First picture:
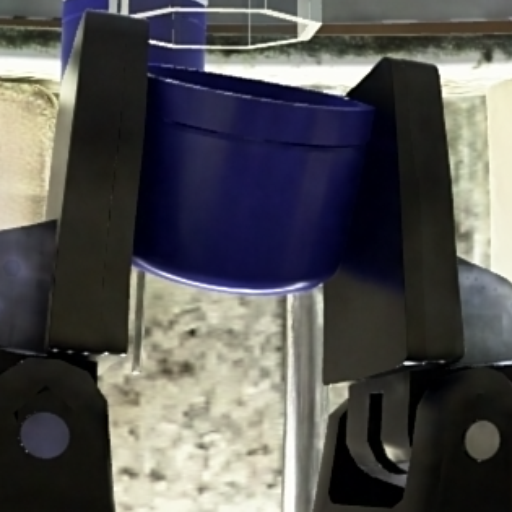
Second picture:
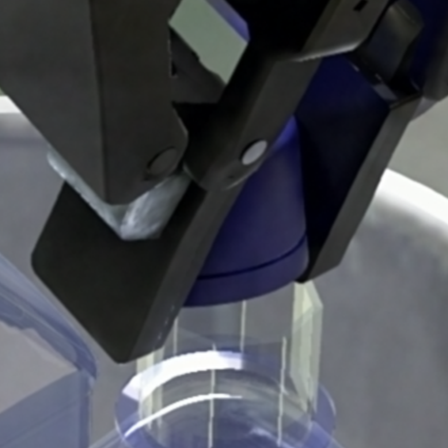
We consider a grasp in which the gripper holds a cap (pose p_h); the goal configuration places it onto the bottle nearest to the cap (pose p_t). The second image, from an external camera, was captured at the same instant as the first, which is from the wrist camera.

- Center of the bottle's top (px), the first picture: (213, 30)
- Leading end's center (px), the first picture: (247, 85)
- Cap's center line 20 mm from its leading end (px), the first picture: (218, 240)
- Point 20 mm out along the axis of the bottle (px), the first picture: (211, 198)
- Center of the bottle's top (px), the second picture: (231, 294)
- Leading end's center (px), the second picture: (196, 265)
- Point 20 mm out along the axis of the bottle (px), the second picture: (236, 178)
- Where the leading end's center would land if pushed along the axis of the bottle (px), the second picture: (194, 301)
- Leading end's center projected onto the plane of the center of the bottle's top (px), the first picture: (247, 36)

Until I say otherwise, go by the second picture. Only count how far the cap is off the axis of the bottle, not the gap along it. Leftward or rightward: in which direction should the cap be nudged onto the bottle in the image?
Rightward

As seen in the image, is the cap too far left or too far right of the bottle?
Too far left

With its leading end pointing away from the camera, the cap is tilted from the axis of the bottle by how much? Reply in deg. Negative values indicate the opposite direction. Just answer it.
-14

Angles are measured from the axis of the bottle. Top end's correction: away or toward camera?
toward

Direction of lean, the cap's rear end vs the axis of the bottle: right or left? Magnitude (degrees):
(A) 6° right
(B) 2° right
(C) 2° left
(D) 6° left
D

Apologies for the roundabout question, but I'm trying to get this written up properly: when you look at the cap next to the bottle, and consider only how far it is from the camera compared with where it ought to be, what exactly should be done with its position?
Move it farther from the camera

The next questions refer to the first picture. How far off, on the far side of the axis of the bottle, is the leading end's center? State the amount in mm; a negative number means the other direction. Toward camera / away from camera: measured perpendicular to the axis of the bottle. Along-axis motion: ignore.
3.7

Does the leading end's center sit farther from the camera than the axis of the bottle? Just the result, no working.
Yes

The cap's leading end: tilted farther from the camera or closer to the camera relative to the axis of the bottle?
Closer
